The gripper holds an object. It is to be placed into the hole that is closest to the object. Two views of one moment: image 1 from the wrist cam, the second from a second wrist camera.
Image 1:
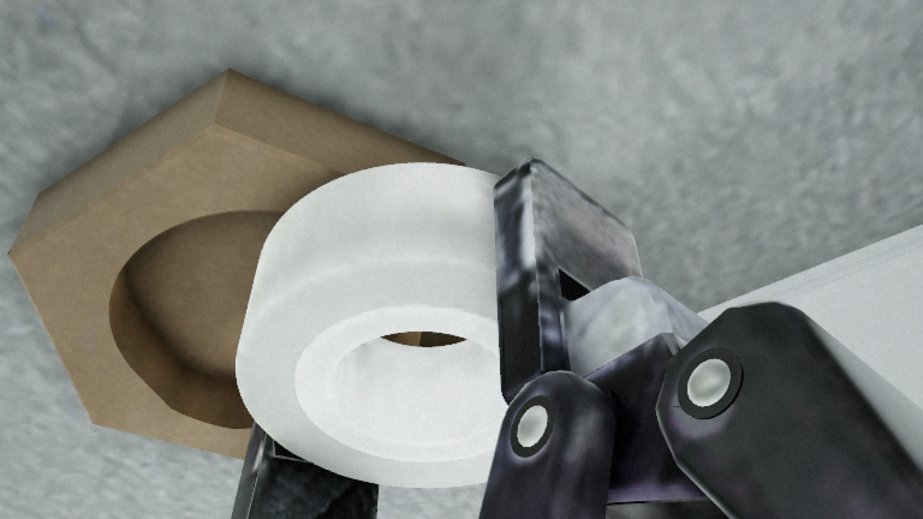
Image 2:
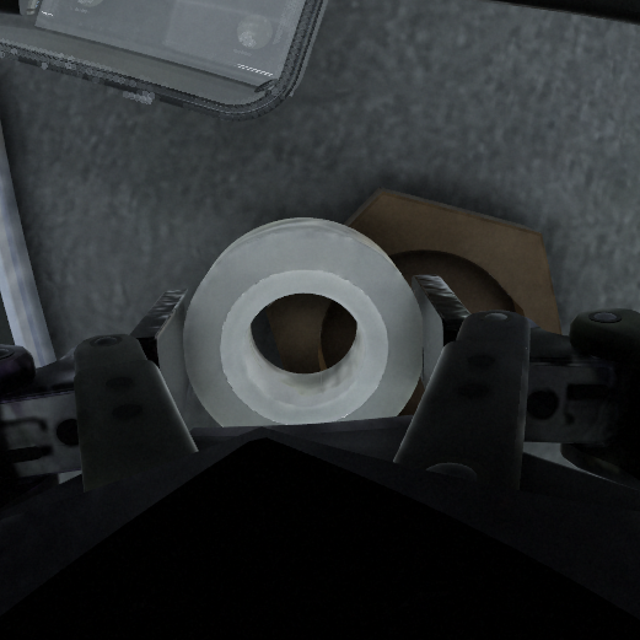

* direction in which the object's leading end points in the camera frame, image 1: [0.00, -0.69, 0.72]
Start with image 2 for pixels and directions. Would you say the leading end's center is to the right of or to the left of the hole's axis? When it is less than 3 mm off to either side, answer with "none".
left
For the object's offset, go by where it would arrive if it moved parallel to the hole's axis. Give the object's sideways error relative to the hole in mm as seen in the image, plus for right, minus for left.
-29 mm
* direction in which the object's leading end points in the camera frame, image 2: [-0.01, -0.16, 0.99]
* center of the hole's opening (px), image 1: (266,333)
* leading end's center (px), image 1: (422,297)
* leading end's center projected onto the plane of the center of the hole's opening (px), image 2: (310,315)
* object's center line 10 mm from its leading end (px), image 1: (419,344)
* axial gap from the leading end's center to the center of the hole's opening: 8 mm
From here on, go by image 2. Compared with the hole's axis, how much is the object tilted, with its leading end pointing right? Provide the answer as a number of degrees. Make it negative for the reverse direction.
-5
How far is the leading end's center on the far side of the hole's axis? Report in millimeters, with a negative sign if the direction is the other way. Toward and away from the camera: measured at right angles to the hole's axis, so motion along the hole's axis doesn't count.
-12
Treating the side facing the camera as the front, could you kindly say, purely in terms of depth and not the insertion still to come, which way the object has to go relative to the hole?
Toward the back
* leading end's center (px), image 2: (308,324)
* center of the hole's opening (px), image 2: (425,350)
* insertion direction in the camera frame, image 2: [0.07, -0.14, 0.99]
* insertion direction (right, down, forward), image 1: [-0.08, -0.65, 0.75]
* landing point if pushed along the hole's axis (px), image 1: (420,263)
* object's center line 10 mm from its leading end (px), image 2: (308,336)
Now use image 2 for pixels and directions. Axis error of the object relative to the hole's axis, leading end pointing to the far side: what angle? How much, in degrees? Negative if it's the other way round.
-1
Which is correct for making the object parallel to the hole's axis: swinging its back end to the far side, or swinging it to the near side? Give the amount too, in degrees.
near side, 1°
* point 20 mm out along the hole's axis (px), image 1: (254,423)
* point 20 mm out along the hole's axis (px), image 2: (434,377)
